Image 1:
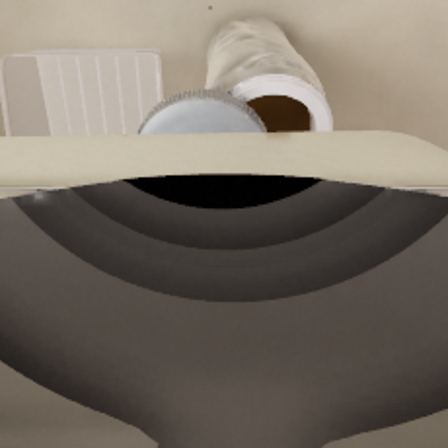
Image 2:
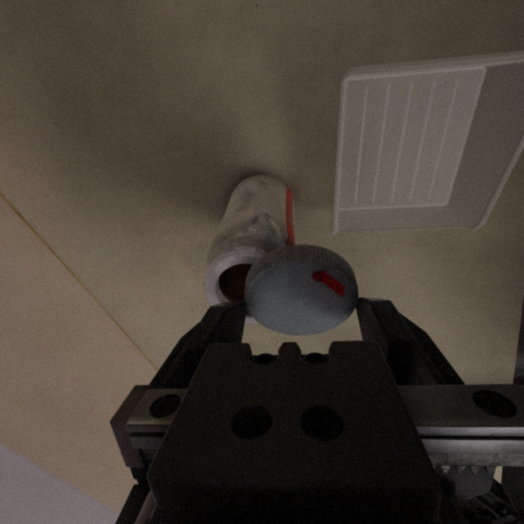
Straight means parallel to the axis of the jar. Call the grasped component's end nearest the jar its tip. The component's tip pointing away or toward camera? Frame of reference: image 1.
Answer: away
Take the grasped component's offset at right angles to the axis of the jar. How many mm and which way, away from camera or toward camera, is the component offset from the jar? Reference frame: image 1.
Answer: 3 mm away from the camera.
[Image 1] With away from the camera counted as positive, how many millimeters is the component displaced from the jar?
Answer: 3 mm
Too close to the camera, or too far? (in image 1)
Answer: Too far.
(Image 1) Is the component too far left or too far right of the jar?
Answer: left
